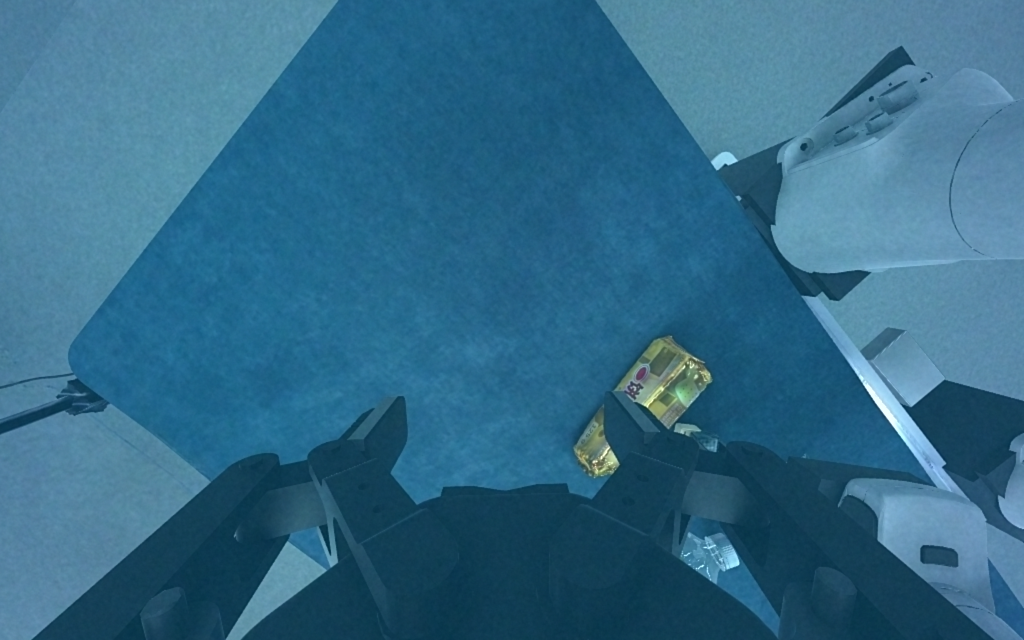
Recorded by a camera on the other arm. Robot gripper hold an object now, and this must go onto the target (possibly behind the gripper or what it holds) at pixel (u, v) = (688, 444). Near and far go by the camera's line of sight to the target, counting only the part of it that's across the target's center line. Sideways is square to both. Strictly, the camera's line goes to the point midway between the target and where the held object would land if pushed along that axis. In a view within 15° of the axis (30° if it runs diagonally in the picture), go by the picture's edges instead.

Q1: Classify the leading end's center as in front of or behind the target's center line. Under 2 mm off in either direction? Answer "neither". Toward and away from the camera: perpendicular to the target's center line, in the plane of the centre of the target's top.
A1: behind

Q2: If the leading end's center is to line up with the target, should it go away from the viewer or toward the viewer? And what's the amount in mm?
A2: toward, 7.0 mm

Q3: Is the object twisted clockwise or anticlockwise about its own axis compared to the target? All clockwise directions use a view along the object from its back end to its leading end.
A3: anticlockwise

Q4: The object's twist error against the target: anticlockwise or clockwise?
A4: The twist error is anticlockwise.

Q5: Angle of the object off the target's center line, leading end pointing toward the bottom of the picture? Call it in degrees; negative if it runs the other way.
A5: -1

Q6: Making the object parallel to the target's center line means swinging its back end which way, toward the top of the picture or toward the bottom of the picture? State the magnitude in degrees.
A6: up, 1°

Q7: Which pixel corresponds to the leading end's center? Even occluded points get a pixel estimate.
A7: (700, 444)

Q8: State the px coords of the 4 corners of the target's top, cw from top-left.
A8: (682, 428), (702, 431), (695, 460), (675, 458)

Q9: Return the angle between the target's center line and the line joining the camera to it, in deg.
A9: 41°

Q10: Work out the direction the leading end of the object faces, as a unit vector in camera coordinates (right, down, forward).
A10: [-0.01, -0.18, 0.98]

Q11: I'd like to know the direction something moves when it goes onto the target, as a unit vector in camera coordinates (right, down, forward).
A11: [-0.02, -0.17, 0.98]

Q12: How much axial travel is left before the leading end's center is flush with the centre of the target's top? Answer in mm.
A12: 2.7 mm

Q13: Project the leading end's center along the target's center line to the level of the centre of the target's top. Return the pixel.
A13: (698, 442)
